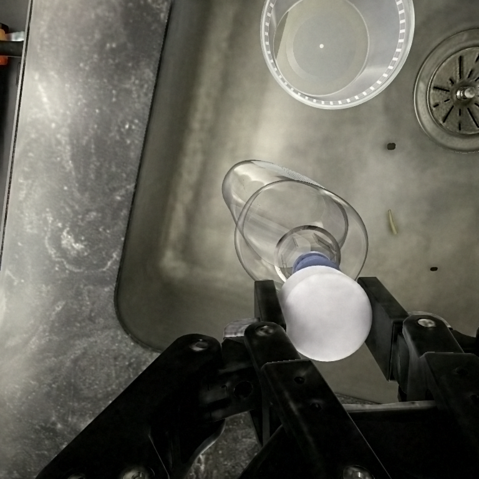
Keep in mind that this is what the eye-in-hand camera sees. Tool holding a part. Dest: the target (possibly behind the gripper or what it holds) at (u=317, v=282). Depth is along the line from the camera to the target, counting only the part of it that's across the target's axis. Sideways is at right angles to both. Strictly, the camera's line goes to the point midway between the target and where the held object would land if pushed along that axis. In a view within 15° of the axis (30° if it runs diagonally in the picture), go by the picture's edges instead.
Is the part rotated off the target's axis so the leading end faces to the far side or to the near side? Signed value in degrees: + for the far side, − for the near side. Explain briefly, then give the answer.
If it were straight, the part would be seen about 25° from end-on
It's seen about 17° from end-on
Its tail end leans 25 - 17 = 8° to the near side, so its leading end points to the far side
=> +8
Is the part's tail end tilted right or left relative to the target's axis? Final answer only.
Right
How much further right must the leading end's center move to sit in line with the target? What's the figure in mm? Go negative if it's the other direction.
+3.6
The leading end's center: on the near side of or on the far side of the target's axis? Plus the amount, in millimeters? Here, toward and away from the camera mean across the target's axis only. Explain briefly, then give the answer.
Leading end at (317, 306), target at (317, 282)
Gap along the axis ≈ 10.4 mm
Pushed straight on, it lands at (313, 296)
Its miss has a component of 11.4 px to the far side
Scale that way ≈ 2.31 px/mm
Offset = 11.4 / 2.31 = 4.9 mm
=> Far side, 4.9 mm
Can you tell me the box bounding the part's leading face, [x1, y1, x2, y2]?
[276, 265, 358, 347]
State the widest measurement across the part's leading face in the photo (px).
83 px
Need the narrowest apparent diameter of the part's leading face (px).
81 px
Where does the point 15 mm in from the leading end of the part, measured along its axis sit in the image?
(326, 316)
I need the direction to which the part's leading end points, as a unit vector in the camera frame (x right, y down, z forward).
[-0.03, -0.07, 1.00]
